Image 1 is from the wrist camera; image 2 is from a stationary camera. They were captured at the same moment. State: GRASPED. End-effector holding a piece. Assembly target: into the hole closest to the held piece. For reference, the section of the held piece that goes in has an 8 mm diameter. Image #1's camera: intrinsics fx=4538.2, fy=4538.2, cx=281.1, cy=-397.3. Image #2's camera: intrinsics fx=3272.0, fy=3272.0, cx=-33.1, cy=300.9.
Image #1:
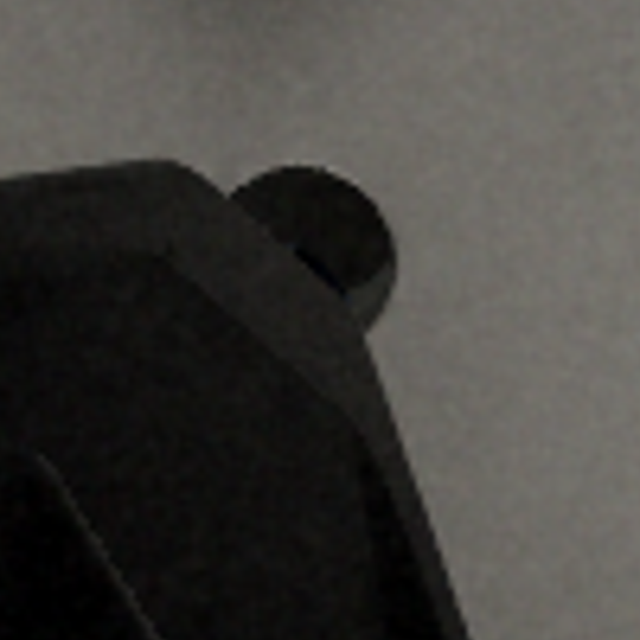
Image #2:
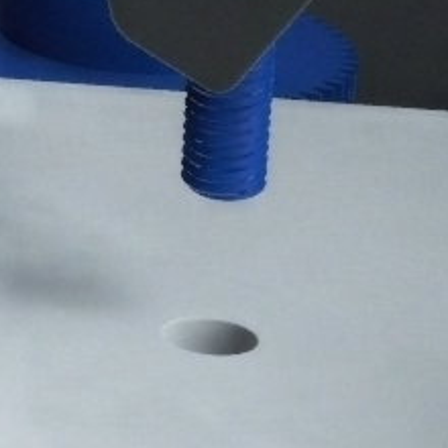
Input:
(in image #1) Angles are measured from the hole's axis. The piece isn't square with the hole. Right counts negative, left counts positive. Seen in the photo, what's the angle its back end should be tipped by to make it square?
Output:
-9°

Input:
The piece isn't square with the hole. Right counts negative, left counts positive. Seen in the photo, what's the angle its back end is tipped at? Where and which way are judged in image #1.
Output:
9°

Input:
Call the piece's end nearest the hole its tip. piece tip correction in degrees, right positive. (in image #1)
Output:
-9

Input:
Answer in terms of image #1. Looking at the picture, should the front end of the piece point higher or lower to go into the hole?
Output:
lower

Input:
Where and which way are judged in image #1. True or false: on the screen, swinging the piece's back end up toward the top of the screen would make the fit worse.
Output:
False
